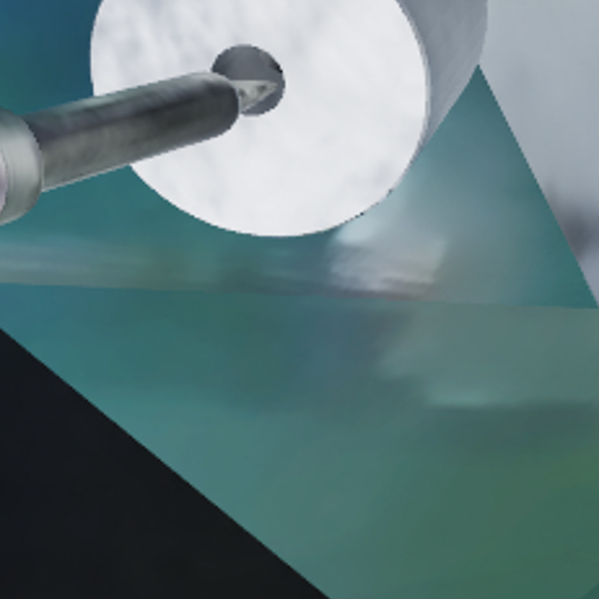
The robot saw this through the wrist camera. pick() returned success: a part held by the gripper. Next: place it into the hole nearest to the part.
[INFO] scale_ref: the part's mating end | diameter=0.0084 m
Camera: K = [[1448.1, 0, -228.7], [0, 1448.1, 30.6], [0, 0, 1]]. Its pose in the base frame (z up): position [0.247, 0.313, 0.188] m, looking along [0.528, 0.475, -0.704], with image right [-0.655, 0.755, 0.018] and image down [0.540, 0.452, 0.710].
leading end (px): (274,85)
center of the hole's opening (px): (247,80)
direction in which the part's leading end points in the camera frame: [0.73, -0.11, 0.68]
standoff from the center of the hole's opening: 1 mm
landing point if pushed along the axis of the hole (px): (278,82)
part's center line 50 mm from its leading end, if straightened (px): (128,232)

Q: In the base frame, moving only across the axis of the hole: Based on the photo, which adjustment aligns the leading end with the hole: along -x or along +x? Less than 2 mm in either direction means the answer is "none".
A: +x

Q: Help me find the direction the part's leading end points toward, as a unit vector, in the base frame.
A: [-0.18, 0.82, -0.54]

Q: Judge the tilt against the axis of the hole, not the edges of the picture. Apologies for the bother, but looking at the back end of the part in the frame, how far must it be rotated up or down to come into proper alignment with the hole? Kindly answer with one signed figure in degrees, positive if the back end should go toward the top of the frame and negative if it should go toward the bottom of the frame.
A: -7°

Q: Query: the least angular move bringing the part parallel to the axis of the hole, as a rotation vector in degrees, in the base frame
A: [-14, -4, -1]

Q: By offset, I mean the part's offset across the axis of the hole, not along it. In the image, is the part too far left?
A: No

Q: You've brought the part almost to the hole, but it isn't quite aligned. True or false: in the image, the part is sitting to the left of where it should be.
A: False

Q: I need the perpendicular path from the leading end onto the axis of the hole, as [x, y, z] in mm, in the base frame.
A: [3.4, -1.4, -1.9]
